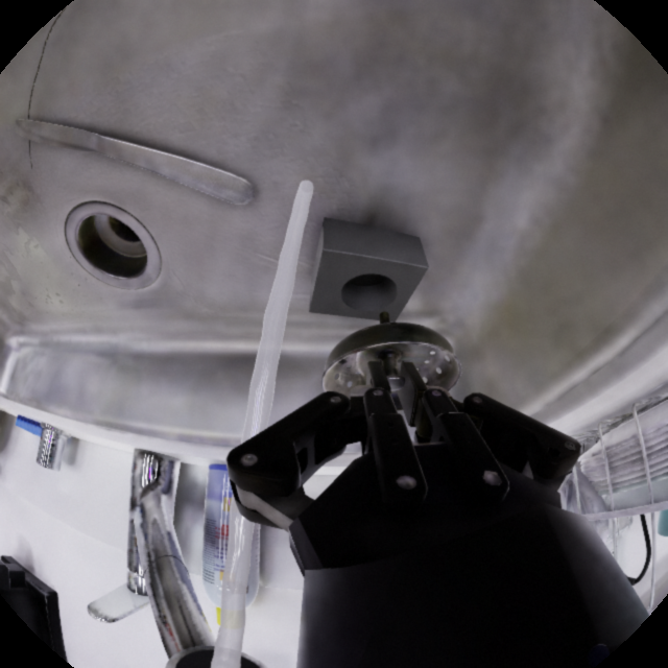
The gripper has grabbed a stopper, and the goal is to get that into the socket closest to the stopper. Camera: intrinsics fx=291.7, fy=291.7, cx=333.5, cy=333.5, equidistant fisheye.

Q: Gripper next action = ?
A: Tilt the stopper's back end 5.2° away from the camera, pivoting on its leading end. Shift the stopper 8 mm left and 6 mm away from the camera. Then slide it straight in.
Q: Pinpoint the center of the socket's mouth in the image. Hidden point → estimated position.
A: (369, 293)
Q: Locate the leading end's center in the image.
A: (384, 314)
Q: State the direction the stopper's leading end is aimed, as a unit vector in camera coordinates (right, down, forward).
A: [0.01, -0.79, 0.61]
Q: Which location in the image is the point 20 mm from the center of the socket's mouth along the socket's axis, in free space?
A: (371, 316)
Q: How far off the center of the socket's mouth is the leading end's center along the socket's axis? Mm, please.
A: 24 mm
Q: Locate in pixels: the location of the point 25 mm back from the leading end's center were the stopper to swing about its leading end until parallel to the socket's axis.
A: (387, 346)
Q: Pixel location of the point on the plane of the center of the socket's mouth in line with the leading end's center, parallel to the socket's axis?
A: (380, 287)
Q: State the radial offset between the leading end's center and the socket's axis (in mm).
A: 10 mm
